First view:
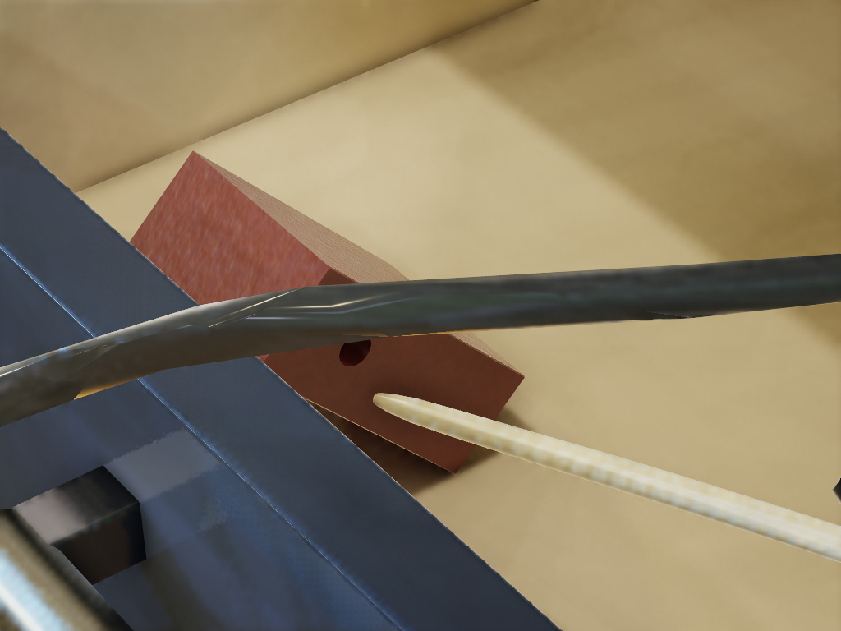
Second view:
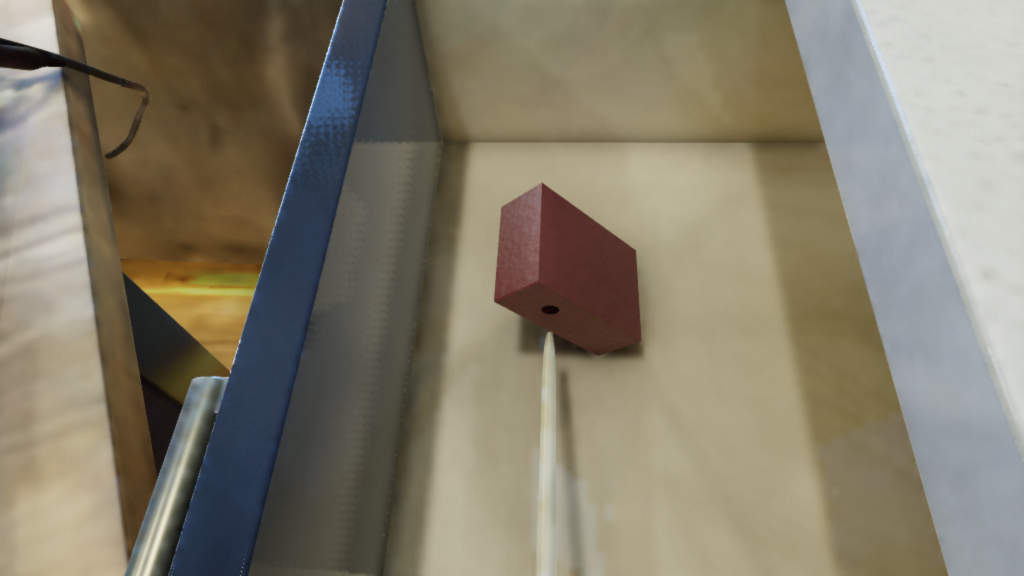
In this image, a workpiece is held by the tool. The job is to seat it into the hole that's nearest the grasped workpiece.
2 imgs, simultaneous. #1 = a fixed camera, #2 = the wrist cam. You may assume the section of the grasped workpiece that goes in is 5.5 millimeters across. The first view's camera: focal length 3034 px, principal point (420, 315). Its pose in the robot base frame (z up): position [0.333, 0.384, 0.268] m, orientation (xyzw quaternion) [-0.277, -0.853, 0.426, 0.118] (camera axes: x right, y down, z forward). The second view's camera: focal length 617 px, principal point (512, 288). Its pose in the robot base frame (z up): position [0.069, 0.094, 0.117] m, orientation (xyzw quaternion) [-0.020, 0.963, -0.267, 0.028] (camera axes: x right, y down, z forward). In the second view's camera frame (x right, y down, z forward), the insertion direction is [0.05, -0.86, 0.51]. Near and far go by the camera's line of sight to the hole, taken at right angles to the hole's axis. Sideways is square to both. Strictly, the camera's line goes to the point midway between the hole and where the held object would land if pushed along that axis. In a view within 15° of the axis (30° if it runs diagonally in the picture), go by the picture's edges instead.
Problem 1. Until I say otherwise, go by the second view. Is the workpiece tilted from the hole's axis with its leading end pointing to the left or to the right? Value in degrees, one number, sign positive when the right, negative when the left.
0
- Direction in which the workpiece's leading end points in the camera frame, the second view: [0.06, -0.59, 0.80]
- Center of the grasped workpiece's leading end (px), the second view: (549, 332)
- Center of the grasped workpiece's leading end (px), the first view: (376, 398)
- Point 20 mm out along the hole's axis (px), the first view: (410, 397)
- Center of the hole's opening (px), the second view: (550, 309)
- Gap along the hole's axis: 0.71 cm

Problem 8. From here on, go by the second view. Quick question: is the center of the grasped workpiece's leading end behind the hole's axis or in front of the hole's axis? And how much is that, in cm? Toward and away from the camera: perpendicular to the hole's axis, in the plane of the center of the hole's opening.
0.85 cm behind

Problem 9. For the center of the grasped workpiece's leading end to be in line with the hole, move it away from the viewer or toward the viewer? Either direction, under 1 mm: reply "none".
Toward
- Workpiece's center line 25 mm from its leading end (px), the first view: (439, 418)
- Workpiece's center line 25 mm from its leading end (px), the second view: (548, 372)

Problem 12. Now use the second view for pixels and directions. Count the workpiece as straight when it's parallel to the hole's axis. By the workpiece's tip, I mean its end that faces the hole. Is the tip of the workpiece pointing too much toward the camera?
No
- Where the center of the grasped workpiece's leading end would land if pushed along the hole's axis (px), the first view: (357, 381)
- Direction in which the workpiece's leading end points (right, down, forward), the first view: [-0.52, -0.14, 0.84]
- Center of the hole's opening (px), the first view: (355, 349)
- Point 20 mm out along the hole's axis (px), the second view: (549, 350)
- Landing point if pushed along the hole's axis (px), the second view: (550, 319)

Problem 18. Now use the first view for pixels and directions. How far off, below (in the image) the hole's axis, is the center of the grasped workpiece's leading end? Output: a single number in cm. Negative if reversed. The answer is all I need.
0.47

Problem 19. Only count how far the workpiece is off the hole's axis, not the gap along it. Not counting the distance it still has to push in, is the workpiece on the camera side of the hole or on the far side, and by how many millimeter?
On the far side, 7.1 mm.
